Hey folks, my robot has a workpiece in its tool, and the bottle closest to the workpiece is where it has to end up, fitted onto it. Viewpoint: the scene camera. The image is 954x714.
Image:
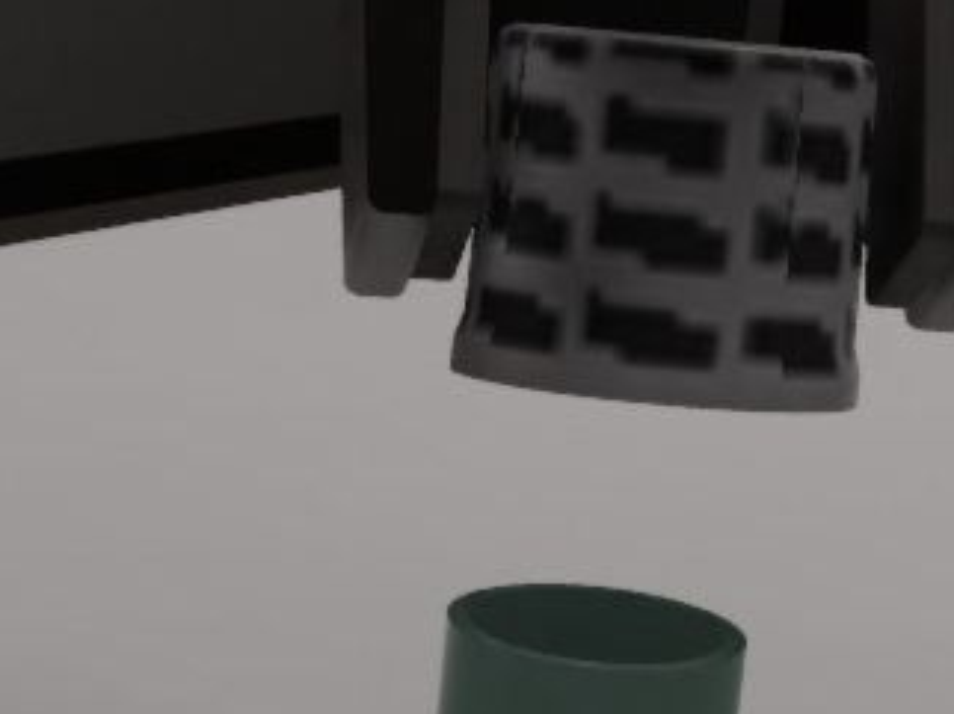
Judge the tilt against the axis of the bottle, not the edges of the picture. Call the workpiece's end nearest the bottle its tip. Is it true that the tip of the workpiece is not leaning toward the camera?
No
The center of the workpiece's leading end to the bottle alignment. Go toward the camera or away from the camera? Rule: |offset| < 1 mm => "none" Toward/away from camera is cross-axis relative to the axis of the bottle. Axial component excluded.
toward
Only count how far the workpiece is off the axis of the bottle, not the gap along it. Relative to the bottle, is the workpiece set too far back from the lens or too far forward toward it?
Too far back from the lens, 6.6 mm.
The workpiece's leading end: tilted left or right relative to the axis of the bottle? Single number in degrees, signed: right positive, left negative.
0.5
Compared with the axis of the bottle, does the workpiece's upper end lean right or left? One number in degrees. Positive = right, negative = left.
-0.5
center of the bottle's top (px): (597, 624)
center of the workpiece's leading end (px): (653, 386)
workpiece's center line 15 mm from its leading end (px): (675, 162)
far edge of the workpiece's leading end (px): (654, 370)
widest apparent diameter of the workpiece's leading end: 408 px
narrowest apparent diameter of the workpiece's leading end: 34 px
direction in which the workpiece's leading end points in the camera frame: [-0.09, 0.99, 0.13]
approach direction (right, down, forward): [-0.10, 0.96, 0.24]
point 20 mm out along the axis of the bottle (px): (627, 329)
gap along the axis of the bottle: 15.0 mm
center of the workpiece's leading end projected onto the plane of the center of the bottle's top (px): (630, 602)
